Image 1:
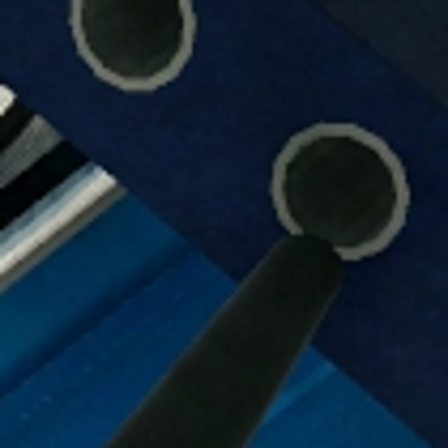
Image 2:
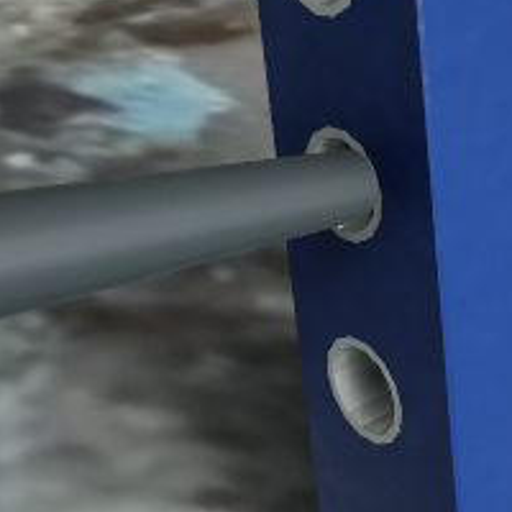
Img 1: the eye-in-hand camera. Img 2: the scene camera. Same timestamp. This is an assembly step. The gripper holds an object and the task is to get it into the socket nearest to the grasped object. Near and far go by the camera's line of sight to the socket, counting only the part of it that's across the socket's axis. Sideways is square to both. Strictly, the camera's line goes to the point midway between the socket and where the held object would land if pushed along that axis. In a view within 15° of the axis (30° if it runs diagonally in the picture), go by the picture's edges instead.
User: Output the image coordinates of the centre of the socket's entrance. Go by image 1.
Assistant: [338, 192]

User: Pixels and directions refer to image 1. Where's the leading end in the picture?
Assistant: [304, 269]

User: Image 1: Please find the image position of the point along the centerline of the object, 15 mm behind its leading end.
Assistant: [248, 348]

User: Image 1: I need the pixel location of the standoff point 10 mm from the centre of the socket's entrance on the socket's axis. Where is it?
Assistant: [288, 237]

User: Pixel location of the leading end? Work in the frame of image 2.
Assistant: [354, 184]

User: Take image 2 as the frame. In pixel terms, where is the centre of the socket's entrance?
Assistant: [341, 185]

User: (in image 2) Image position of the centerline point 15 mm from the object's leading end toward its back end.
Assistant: [233, 208]

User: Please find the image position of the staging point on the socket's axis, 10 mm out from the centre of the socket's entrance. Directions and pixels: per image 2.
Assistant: [269, 211]

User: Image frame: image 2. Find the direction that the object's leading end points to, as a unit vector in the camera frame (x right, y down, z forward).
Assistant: [0.77, -0.13, 0.62]

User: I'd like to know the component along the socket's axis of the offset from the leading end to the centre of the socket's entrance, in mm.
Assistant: 3

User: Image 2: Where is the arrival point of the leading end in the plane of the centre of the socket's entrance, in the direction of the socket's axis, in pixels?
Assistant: [376, 176]

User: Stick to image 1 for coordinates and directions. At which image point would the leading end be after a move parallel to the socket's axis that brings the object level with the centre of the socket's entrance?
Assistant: [320, 255]

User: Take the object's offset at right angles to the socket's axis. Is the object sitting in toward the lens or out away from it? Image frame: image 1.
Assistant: out

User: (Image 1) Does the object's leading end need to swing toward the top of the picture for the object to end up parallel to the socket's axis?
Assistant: no

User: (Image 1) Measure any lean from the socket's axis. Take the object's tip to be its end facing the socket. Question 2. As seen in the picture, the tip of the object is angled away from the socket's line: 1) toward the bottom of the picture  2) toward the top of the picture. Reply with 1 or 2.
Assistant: 2

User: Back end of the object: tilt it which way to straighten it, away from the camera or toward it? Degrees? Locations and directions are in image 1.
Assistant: Away from the camera, 3°

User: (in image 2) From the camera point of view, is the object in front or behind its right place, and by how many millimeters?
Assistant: In front, 7 mm

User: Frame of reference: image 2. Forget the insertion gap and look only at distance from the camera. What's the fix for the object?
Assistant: Move it away from the camera.
